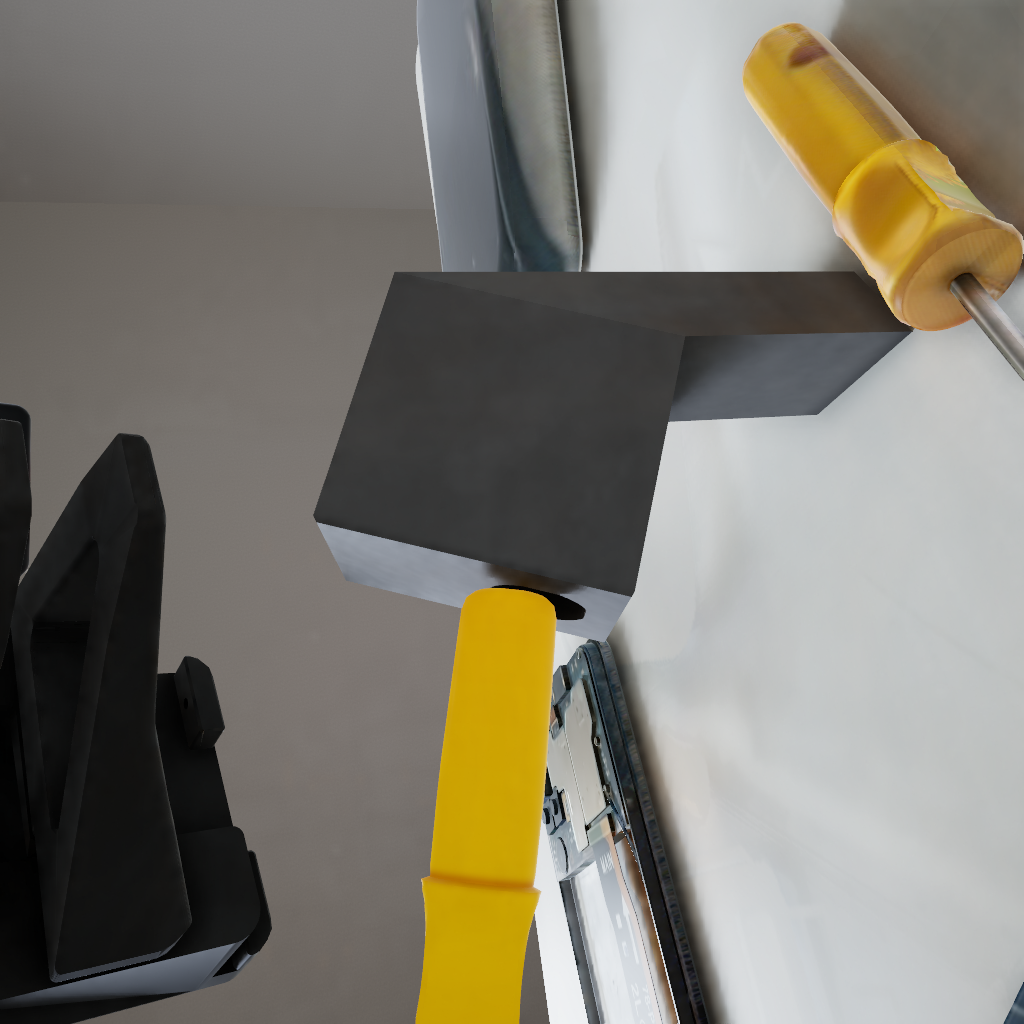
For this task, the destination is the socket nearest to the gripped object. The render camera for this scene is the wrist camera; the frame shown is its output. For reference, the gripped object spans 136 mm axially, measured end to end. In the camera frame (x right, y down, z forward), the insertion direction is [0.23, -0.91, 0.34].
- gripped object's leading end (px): (510, 595)
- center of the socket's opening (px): (537, 603)
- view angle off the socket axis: 75°
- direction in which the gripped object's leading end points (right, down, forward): [0.10, -0.94, 0.32]
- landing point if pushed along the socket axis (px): (514, 581)
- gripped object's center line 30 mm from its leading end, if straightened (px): (443, 868)

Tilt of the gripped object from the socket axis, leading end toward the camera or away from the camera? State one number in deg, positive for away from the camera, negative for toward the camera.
-1

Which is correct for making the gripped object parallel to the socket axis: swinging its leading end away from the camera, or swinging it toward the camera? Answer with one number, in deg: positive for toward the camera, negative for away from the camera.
-1

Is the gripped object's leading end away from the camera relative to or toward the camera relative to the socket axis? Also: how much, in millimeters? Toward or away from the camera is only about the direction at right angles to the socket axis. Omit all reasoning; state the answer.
toward, 7 mm

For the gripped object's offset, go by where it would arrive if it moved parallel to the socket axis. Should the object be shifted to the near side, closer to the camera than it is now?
No

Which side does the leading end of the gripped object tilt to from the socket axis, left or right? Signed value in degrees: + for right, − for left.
-8

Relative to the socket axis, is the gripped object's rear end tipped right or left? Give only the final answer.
right
